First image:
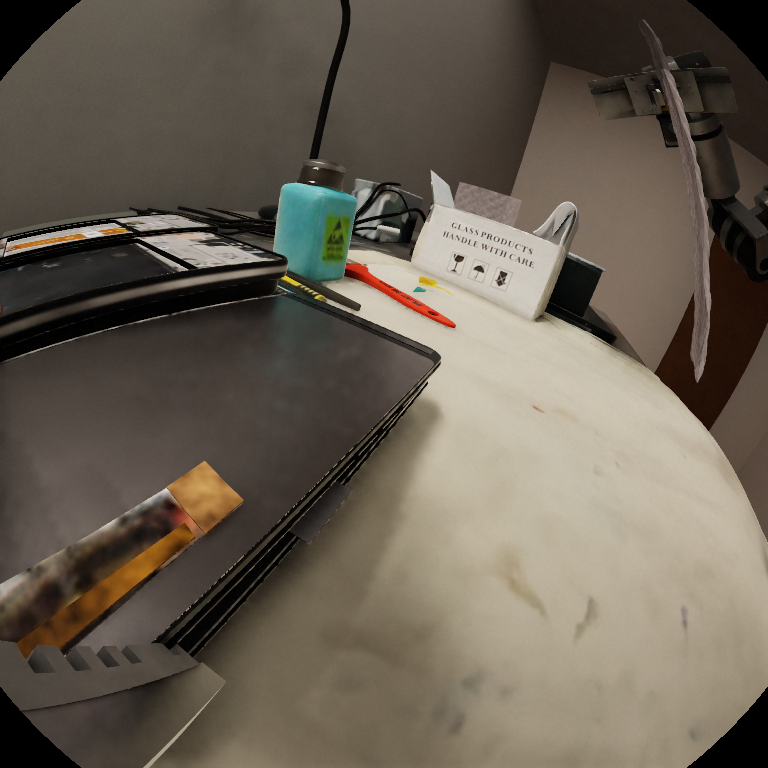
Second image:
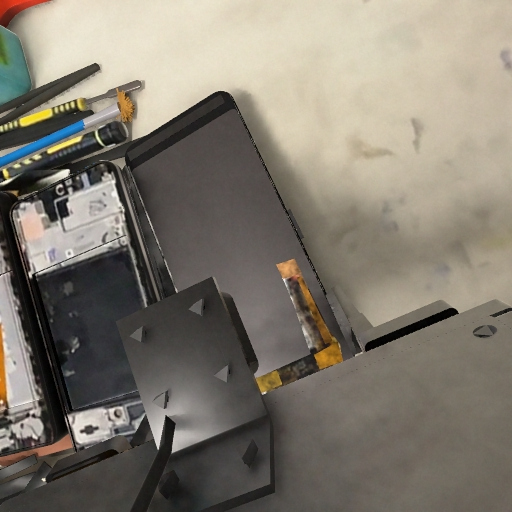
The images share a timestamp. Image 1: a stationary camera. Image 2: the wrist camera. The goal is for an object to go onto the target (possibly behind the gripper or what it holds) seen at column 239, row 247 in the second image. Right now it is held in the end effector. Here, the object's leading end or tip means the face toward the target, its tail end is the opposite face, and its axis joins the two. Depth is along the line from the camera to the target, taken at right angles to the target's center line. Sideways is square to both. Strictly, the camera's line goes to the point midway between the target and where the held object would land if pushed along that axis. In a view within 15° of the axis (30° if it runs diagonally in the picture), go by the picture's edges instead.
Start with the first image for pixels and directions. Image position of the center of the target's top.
(218, 429)
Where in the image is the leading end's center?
(215, 384)
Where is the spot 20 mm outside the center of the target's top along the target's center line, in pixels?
(217, 355)
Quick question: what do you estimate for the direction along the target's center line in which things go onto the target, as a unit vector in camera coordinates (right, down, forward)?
[-0.26, 0.83, 0.49]
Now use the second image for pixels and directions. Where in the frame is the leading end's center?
(227, 246)
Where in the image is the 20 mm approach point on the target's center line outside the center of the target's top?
(227, 246)
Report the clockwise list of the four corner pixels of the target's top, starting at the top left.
(140, 164), (240, 103), (356, 345), (239, 392)
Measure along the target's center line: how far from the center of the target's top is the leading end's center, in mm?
10.7 mm
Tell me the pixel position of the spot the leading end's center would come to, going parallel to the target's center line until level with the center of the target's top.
(233, 246)
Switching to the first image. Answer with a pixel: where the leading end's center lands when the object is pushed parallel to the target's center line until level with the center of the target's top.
(216, 420)
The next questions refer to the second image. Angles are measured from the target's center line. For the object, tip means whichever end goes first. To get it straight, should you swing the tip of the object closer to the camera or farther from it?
farther
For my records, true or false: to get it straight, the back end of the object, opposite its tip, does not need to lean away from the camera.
True
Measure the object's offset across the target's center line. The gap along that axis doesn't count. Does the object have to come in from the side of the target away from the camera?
Yes
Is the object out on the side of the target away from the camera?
Yes
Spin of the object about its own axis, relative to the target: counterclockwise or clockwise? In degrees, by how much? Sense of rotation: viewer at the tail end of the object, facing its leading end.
counterclockwise, 0.4°
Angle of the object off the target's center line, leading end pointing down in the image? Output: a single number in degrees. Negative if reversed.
4.2
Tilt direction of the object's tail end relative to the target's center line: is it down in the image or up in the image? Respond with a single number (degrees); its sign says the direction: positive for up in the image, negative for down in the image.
4.2
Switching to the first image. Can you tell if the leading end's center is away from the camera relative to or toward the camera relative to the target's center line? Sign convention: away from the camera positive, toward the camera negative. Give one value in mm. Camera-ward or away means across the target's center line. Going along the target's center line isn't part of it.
3.5
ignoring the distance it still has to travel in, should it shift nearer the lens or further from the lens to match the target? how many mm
nearer the lens, 3.5 mm
